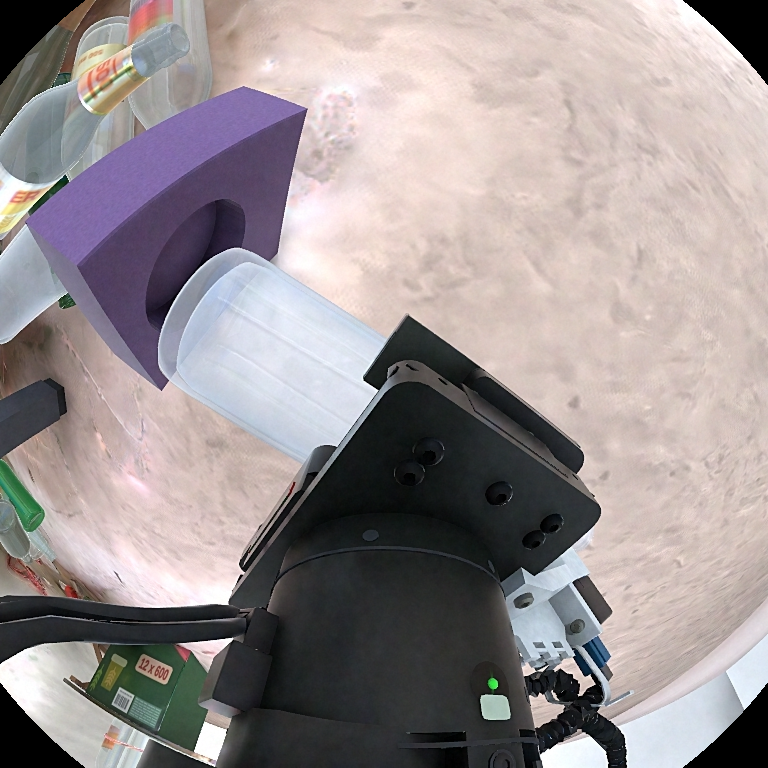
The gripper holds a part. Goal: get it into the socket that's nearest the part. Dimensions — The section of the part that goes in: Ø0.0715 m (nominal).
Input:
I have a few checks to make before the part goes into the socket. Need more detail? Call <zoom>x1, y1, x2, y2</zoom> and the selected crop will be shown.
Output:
<zoom>20, 90, 400, 470</zoom>
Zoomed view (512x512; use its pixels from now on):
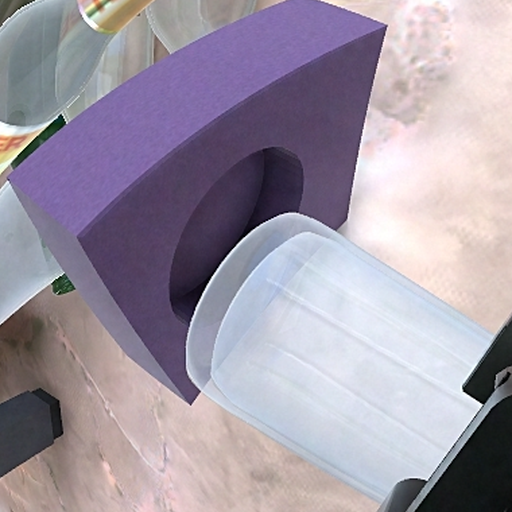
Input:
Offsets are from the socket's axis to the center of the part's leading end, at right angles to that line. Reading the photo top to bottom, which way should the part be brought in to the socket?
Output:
Toward the top
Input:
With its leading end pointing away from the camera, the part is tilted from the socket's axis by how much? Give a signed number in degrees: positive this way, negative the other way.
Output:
-4
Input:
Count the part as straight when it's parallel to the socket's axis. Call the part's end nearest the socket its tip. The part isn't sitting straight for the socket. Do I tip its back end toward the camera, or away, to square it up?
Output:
Toward
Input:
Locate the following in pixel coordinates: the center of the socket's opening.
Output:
[241, 240]
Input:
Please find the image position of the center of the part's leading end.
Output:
[243, 295]
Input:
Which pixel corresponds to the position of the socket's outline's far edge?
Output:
[272, 264]
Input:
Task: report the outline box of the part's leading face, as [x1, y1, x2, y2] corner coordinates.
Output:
[182, 212, 298, 376]
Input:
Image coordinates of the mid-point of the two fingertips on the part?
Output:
[502, 446]
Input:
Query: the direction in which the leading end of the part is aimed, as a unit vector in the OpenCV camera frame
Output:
[-0.82, -0.53, -0.21]
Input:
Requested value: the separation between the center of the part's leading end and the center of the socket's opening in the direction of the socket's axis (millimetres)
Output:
13.8
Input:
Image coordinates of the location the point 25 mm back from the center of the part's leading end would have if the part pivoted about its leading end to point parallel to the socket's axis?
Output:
[298, 331]
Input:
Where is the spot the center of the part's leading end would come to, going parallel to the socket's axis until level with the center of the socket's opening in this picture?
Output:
[216, 277]
